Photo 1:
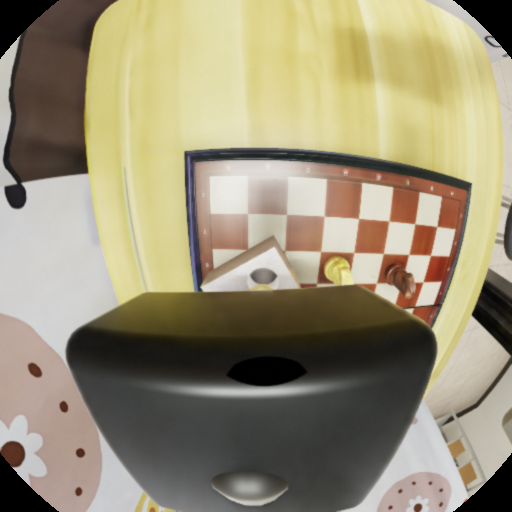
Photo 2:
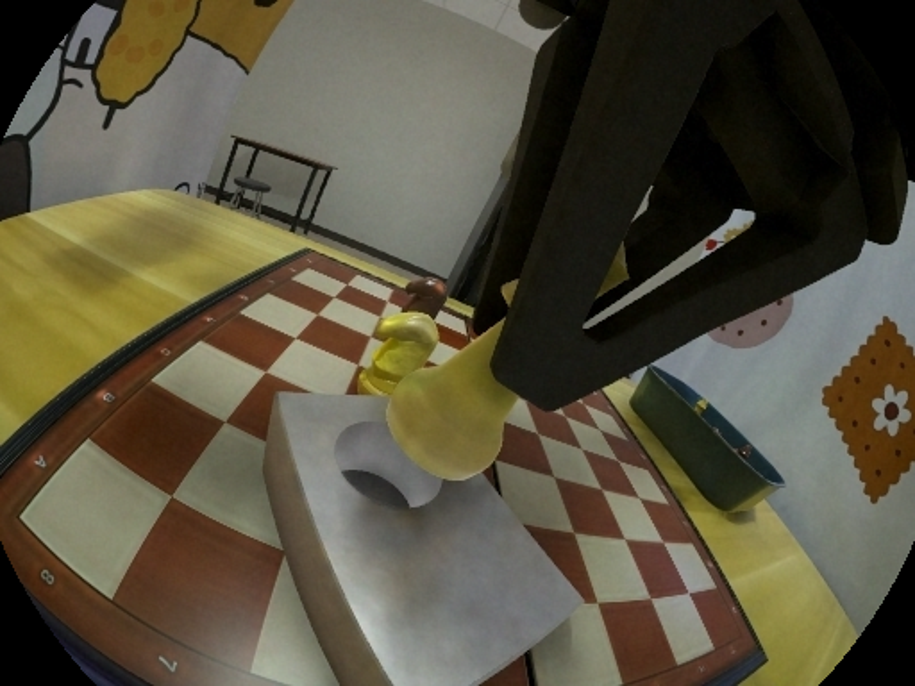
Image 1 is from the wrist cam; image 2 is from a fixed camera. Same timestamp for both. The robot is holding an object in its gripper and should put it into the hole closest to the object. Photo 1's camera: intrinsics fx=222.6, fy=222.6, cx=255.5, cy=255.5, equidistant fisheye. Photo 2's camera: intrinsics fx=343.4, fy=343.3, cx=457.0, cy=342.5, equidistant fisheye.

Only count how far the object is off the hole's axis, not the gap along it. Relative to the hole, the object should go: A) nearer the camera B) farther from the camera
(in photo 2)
A

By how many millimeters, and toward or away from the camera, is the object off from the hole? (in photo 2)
1 mm away from the camera.

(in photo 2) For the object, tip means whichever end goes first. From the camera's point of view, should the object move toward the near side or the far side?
Toward the near side.

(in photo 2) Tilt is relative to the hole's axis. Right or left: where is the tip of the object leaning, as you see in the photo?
left

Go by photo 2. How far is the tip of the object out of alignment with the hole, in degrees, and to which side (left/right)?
11 degrees, left

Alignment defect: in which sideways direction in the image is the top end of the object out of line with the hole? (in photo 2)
Right

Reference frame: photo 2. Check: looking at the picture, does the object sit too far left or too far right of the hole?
Too far right

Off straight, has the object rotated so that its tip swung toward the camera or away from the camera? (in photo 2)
Toward the camera
